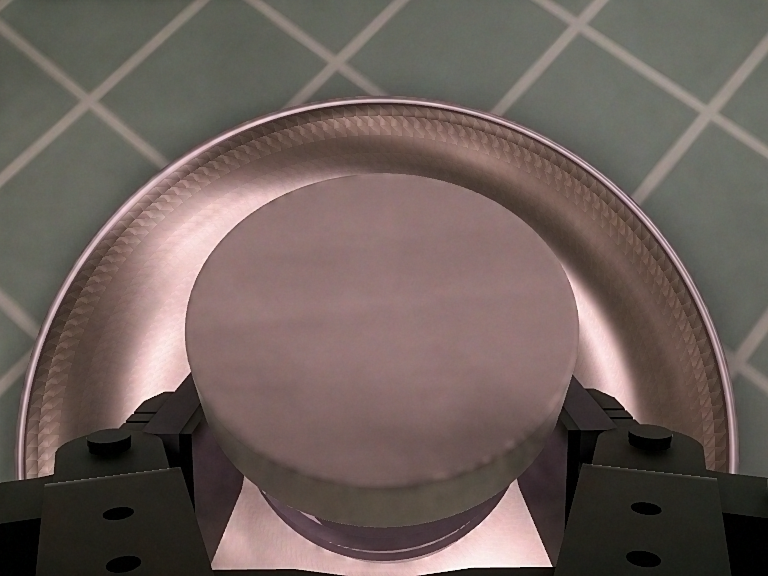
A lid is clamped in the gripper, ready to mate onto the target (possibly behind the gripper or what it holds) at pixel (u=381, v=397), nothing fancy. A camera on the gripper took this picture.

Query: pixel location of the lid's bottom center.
(382, 354)
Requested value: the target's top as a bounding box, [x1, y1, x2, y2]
[235, 260, 528, 549]
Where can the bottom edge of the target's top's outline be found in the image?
(380, 552)
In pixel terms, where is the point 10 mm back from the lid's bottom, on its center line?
(382, 312)
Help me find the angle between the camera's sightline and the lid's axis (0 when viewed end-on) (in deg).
35°
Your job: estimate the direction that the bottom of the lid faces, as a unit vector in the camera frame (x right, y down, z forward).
[0.00, 0.64, 0.77]
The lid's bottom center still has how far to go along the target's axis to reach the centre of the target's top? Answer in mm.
Unclear when looking along the axis: about 0 to 14 mm. A look from the side would settle it.
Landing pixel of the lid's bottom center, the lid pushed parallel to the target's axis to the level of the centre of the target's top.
(383, 370)
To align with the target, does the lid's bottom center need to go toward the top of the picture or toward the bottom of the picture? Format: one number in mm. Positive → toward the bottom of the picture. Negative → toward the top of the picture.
4.3
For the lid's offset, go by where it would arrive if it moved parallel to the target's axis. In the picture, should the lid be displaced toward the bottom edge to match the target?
Yes
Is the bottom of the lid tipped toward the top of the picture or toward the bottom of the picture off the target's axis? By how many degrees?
Down, 20°
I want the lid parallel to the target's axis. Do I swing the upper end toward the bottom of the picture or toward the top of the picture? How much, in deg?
Down, 20°
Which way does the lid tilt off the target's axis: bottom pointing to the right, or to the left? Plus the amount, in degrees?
Left, 1°
